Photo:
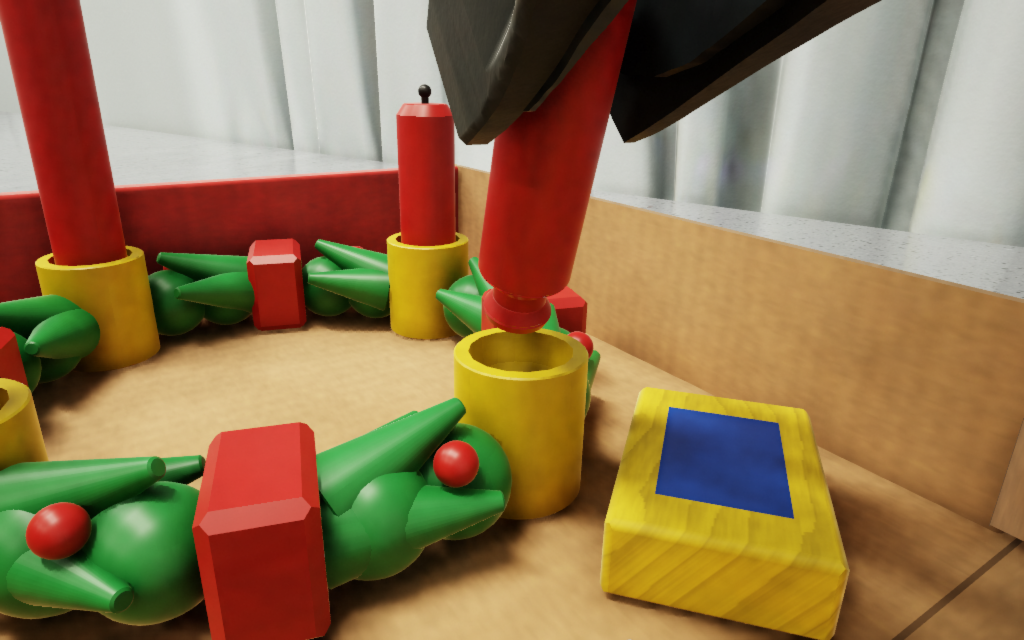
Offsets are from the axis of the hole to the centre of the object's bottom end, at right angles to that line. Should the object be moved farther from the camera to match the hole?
No

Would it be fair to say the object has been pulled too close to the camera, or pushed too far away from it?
pushed

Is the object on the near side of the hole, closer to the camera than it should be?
No

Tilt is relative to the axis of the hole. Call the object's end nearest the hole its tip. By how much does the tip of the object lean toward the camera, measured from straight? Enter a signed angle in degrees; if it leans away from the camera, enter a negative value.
-18.4°

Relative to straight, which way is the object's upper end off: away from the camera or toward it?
Its upper end is off toward the camera.

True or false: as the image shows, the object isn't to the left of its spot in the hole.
False

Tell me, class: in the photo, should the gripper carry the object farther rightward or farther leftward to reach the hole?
It should carry it farther rightward.

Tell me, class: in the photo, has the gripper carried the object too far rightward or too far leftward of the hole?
It has carried it too far leftward.

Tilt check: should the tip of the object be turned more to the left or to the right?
right

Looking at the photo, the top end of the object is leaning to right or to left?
right

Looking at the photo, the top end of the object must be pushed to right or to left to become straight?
left
